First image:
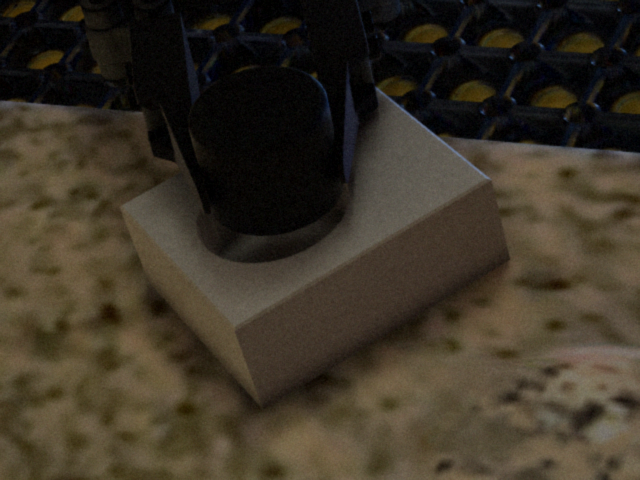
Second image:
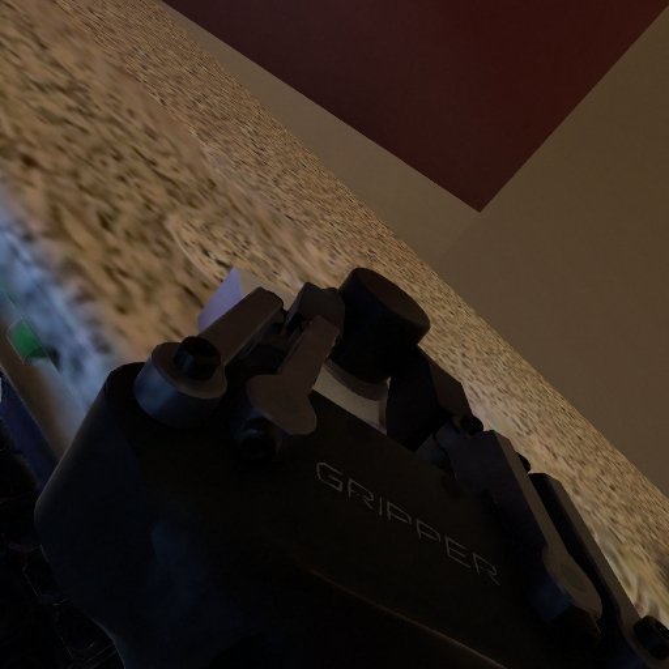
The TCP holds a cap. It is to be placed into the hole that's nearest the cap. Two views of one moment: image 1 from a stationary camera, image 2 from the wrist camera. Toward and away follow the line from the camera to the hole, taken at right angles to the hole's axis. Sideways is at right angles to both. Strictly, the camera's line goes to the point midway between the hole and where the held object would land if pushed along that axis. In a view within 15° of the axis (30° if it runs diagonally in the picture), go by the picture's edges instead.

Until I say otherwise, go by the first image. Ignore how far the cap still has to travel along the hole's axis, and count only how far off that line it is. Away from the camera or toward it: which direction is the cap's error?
Away from the camera.

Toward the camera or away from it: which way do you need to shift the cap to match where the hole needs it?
Toward

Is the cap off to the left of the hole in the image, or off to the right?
It's off to the right.

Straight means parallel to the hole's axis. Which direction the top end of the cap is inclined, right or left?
It is inclined to the right.

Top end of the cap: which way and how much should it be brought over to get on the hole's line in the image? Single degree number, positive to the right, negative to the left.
-4°
